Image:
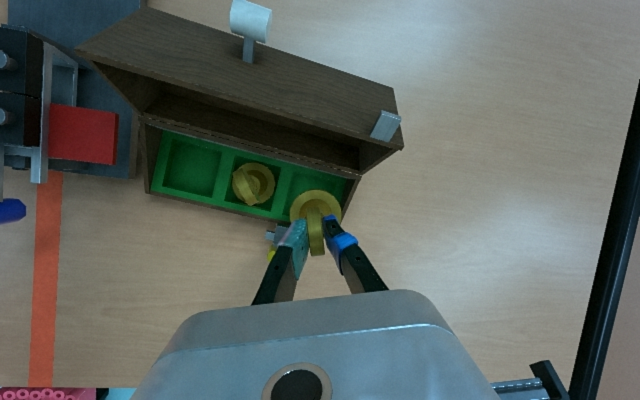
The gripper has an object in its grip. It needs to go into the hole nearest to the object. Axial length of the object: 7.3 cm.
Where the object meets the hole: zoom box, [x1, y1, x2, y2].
[230, 110, 380, 260]
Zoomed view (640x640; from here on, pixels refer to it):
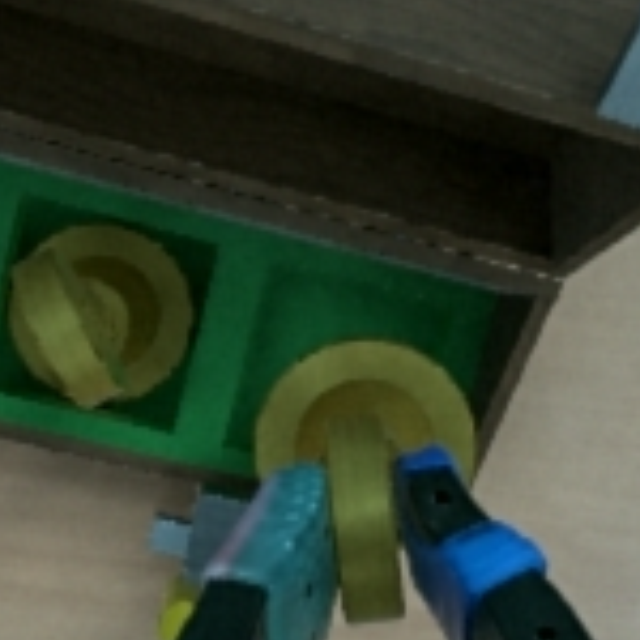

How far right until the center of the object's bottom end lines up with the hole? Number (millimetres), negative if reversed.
-0.1

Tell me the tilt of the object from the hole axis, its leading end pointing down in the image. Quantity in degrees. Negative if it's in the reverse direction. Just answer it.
-1

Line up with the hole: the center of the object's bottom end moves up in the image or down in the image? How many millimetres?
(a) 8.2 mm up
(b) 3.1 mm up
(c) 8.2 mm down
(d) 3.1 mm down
a

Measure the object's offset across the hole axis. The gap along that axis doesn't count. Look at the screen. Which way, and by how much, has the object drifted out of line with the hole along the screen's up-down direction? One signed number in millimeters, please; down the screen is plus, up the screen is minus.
+8.2 mm

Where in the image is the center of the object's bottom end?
(365, 443)

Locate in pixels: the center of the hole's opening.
(339, 375)

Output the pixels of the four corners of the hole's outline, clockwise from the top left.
(269, 255), (457, 305), (408, 490), (220, 446)

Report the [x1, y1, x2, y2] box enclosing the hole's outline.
[220, 255, 457, 490]

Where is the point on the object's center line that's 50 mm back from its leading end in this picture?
(365, 502)

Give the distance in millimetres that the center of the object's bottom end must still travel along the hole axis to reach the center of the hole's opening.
Hard to tell from nearly end-on: roughly 39 to 66 mm. A side view would settle it.

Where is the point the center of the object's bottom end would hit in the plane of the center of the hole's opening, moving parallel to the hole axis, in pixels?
(340, 411)

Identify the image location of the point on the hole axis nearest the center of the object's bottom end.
(364, 399)
